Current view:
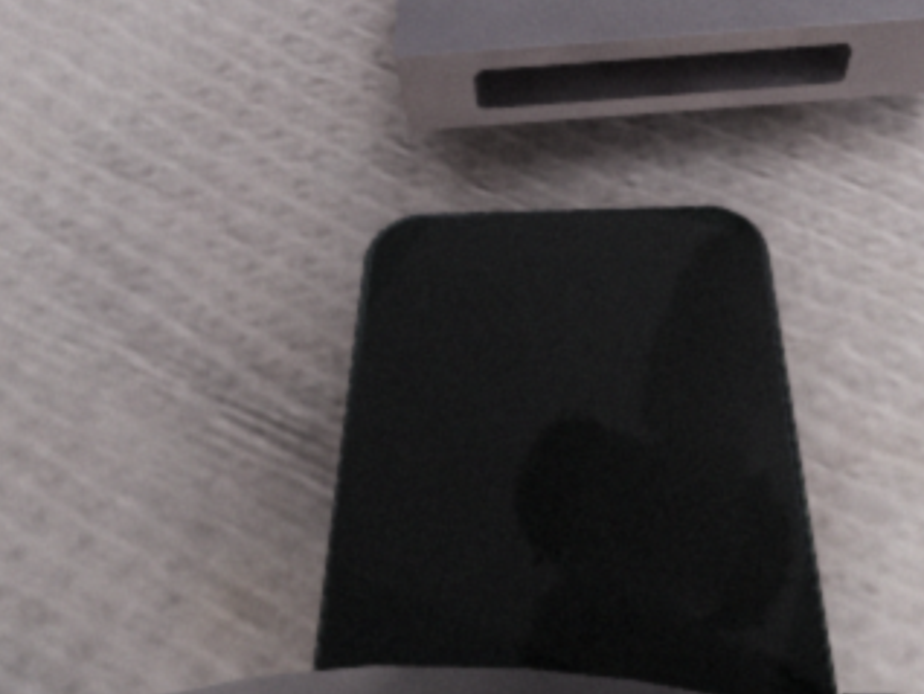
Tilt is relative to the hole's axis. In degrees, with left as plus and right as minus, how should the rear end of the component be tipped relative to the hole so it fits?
-5°
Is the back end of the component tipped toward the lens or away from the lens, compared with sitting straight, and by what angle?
Away from the lens, 6°
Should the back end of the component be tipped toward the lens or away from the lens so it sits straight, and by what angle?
Toward the lens, 6°
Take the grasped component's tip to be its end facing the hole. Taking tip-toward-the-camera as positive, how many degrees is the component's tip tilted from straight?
6 degrees
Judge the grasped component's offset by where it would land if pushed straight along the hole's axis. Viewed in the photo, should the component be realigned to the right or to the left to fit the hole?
Right
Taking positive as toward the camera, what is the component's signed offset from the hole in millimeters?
-3.5 mm
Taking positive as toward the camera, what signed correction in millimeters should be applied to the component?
+3.5 mm
